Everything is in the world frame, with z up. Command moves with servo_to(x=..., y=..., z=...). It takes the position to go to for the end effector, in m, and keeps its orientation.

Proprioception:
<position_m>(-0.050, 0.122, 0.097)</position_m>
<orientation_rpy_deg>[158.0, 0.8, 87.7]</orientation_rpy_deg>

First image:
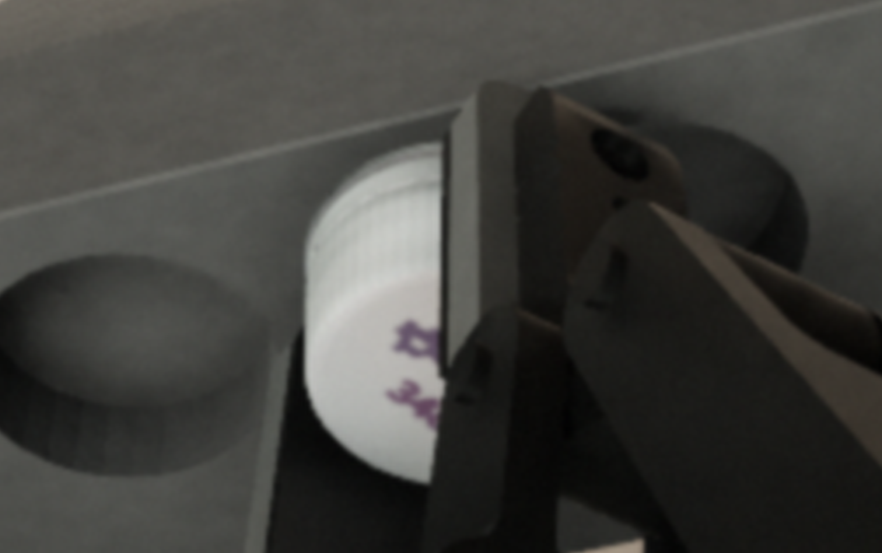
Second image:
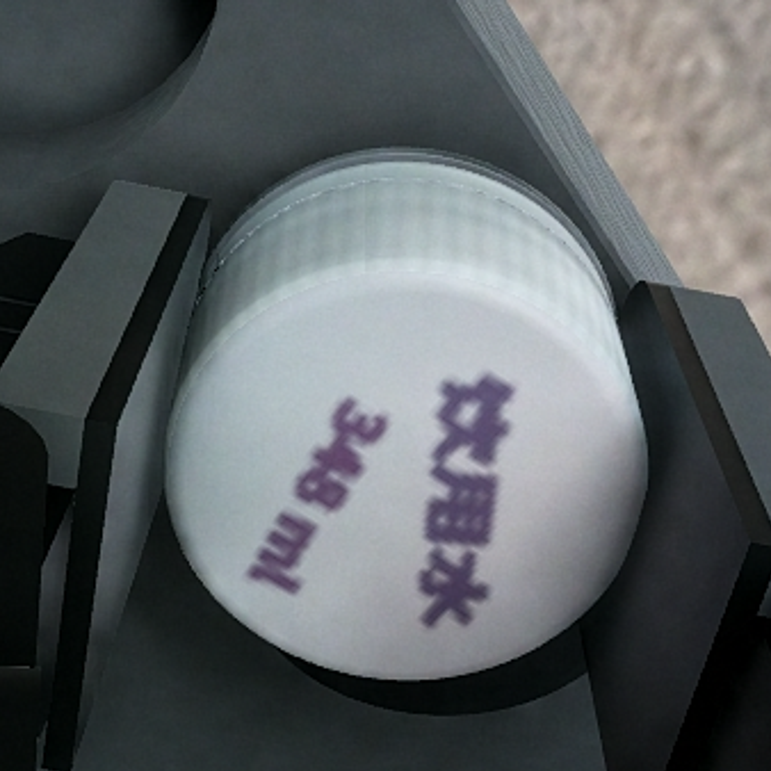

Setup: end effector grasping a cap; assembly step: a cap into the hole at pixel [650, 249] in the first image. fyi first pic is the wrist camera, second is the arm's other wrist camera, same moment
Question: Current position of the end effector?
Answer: (-0.050, 0.122, 0.097)
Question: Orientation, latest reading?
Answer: [158.0, 0.8, 87.7]
